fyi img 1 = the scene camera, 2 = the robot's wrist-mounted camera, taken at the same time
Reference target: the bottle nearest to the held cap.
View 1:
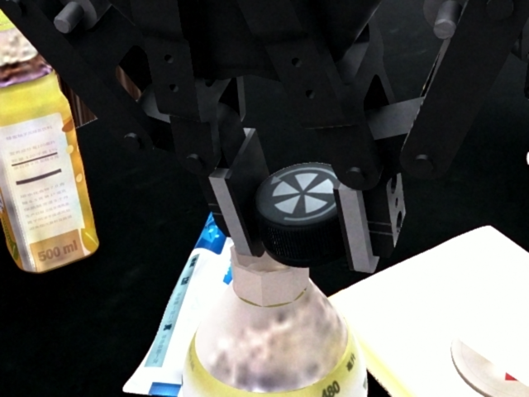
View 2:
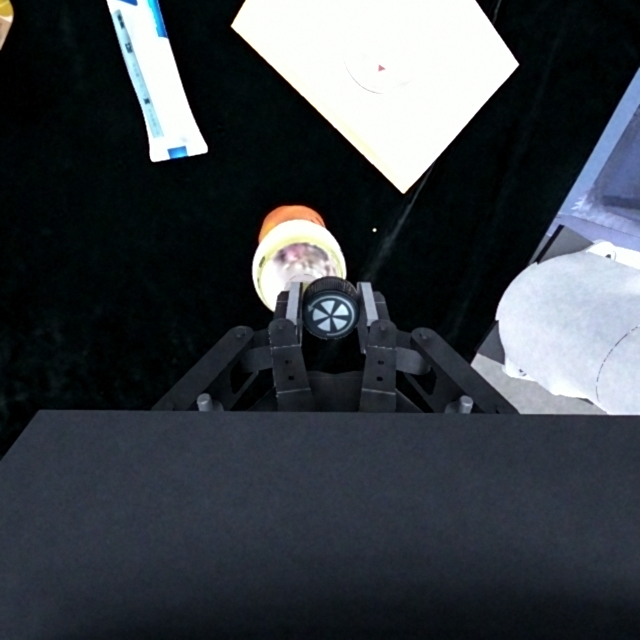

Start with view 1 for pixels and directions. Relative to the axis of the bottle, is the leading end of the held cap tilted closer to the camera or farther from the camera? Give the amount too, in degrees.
Farther, 7 degrees
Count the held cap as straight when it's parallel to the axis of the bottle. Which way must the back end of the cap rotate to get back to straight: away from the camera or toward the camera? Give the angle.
Away from the camera, 7°
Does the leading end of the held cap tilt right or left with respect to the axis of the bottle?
Right
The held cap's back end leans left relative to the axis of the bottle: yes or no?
Yes
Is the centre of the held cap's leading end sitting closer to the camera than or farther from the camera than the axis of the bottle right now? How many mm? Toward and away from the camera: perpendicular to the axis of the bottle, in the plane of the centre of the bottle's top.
Closer, 2.6 mm
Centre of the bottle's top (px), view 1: (268, 250)
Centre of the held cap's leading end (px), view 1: (311, 231)
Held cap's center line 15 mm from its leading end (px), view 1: (303, 195)
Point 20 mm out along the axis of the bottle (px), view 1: (266, 199)
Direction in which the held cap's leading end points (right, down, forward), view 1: [0.20, 0.75, 0.63]
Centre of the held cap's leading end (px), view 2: (330, 301)
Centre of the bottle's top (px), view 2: (304, 300)
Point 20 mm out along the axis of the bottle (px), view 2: (307, 313)
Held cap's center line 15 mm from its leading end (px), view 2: (330, 315)
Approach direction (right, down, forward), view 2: [-0.10, -0.39, 0.92]
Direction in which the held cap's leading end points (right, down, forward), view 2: [0.01, -0.54, 0.84]
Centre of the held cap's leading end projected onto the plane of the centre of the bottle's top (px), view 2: (328, 295)
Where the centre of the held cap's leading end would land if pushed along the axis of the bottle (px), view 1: (311, 254)
